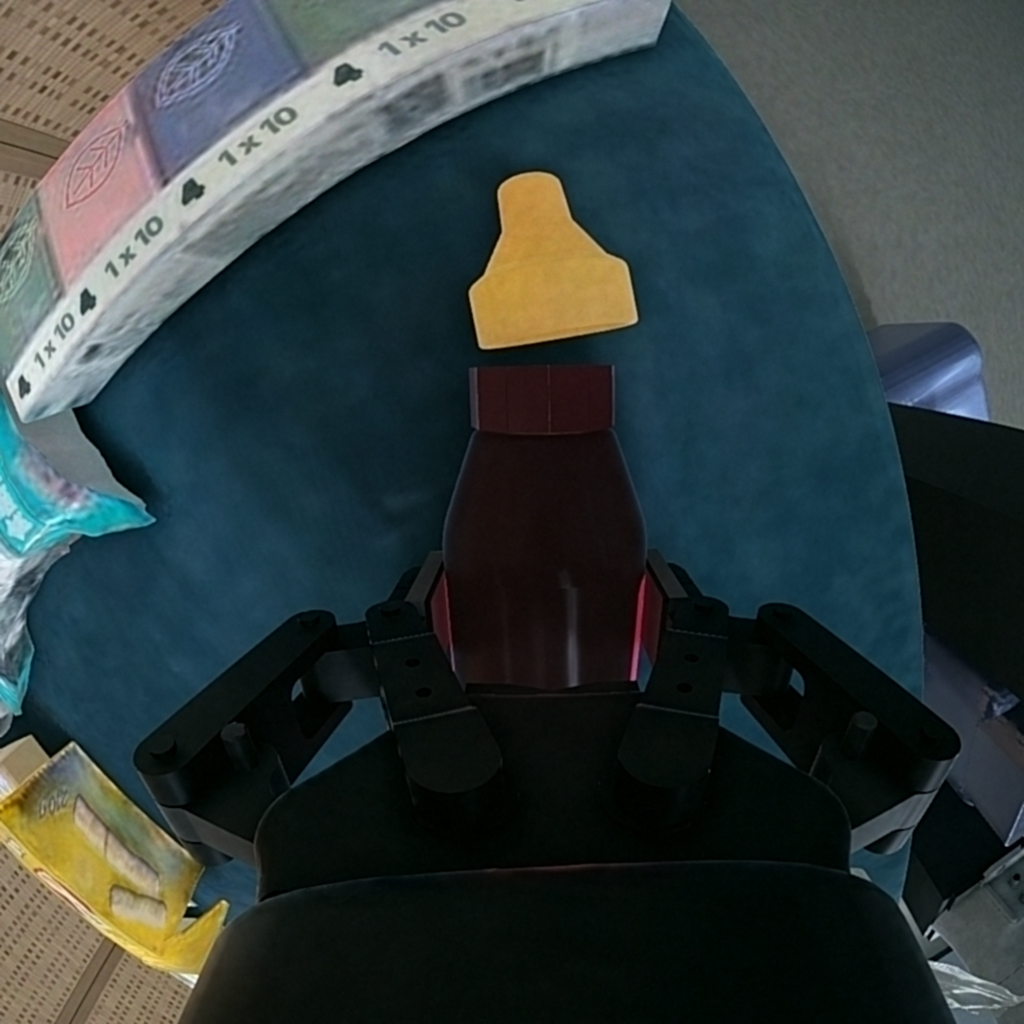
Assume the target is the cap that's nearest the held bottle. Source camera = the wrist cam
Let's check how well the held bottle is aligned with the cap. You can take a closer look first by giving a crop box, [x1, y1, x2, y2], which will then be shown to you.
[150, 190, 680, 720]
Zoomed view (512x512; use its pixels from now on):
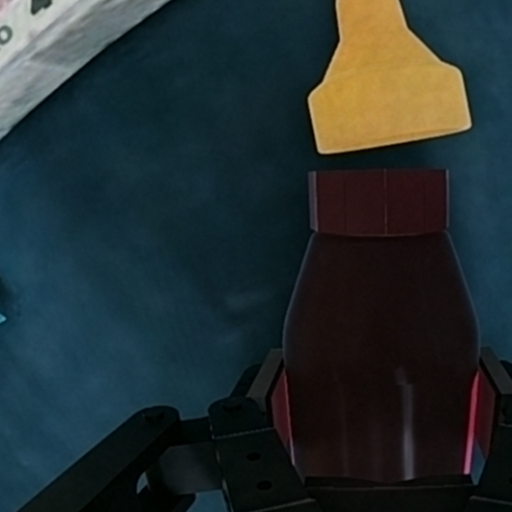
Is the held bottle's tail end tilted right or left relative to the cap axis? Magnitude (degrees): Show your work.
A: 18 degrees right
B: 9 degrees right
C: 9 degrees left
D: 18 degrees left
Leading end at (379, 169)
50 mm back along its center line: (381, 348)
If it were straight, that would be at (409, 345)
The difference has a component of 27.9 px left
At about 3.49 px/mm, that's 27.9 / 3.49 = 8.0 mm
Its tail end leans asin(8.0 / 50) = 9° that way, so its leading end points right
So: C
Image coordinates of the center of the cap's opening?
(395, 139)
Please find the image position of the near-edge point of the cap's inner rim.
(395, 135)
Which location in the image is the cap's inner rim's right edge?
(463, 129)
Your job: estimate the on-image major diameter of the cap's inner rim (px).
138
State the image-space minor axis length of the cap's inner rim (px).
8
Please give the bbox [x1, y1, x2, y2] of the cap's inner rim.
[327, 128, 463, 152]
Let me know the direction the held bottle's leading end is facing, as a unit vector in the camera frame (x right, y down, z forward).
[-0.03, -0.96, -0.28]
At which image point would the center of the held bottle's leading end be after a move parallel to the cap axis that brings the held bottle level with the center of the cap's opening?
(373, 141)
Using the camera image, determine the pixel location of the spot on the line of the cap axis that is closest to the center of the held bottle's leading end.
(399, 166)
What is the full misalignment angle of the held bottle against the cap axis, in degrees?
9
